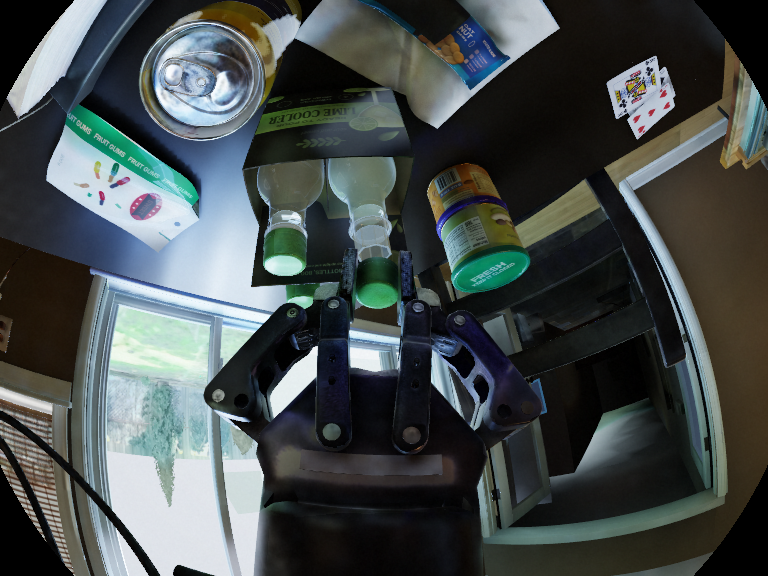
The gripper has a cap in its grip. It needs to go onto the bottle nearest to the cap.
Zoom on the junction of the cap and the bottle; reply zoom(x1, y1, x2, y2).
zoom(330, 230, 430, 330)
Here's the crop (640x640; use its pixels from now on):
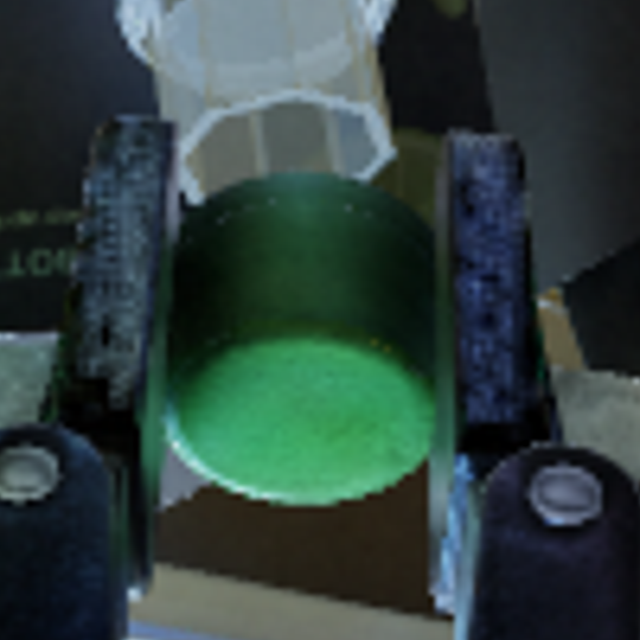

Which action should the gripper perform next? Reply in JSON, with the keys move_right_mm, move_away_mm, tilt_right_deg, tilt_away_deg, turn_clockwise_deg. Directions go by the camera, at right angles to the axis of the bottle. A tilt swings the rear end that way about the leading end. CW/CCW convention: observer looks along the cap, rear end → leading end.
{"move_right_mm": -0.6, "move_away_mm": -8.2, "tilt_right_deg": 8, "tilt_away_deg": 15, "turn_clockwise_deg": 0}
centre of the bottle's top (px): (281, 156)
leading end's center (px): (305, 273)
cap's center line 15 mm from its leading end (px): (300, 399)
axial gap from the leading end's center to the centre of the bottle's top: 8 mm
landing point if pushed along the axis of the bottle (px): (294, 202)
